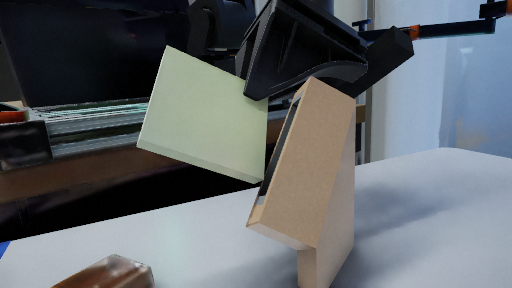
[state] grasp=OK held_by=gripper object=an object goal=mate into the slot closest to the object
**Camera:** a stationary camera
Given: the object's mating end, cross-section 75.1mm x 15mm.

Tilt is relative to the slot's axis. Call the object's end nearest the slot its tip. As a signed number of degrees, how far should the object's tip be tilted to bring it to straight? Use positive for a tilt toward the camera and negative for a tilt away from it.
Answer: +13°

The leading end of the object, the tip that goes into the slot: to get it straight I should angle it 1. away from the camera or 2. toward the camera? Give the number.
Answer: 2

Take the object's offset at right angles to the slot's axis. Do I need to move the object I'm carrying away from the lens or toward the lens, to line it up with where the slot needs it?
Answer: I need to move it toward the lens.

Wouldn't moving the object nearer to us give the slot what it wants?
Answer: Yes

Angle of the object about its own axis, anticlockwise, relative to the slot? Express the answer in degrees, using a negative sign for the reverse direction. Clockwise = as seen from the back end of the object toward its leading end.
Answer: 10

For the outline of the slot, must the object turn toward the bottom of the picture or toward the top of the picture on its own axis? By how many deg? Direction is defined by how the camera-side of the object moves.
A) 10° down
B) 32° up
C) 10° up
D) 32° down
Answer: A

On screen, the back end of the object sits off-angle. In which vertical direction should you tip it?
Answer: Up

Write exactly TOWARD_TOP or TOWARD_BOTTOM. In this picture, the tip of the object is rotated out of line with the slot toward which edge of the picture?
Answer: TOWARD_TOP

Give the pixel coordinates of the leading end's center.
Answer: [261, 135]

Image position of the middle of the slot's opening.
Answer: [280, 144]

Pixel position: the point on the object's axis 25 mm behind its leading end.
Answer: [229, 124]

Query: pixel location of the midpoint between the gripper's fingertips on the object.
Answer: [245, 104]

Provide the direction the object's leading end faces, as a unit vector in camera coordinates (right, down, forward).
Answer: [0.89, 0.28, 0.36]

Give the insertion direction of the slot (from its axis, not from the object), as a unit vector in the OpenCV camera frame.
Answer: [0.89, 0.44, 0.15]

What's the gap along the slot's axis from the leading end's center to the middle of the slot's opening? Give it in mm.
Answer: 11.2 mm

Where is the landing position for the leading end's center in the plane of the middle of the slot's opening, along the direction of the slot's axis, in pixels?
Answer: [275, 141]

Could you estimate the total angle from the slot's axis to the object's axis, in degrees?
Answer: 15
